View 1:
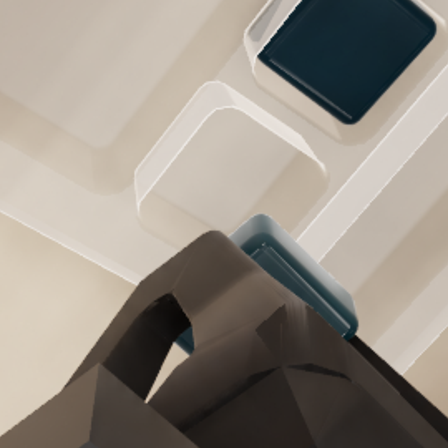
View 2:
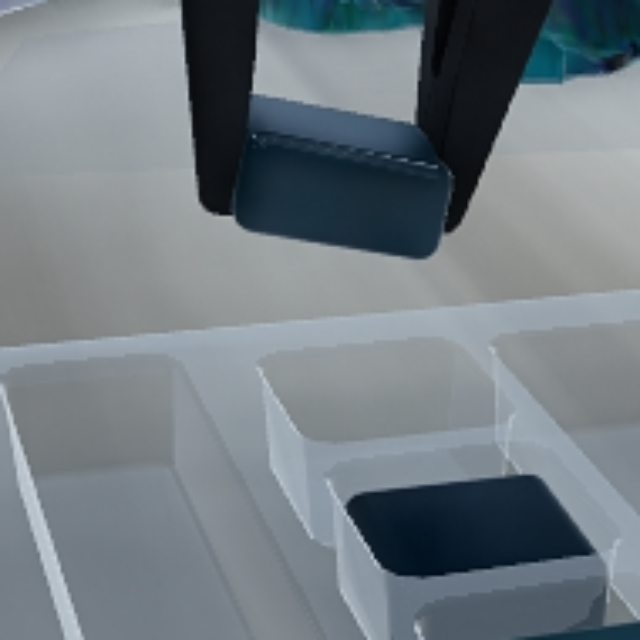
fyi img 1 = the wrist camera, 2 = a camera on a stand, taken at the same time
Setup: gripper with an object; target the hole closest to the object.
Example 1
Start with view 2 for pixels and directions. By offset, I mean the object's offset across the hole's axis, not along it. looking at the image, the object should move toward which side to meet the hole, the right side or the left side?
the right side
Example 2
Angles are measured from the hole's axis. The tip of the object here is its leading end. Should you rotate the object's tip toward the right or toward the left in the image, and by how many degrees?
Toward the right, 11°
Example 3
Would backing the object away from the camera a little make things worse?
Yes
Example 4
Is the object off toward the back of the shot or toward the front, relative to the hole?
Toward the back
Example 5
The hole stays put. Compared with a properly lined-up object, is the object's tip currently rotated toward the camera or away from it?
The tip is rotated 5° toward the camera.
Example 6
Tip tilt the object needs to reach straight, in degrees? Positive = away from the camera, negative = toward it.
+5°
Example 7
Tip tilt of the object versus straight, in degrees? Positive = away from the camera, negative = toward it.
-5°
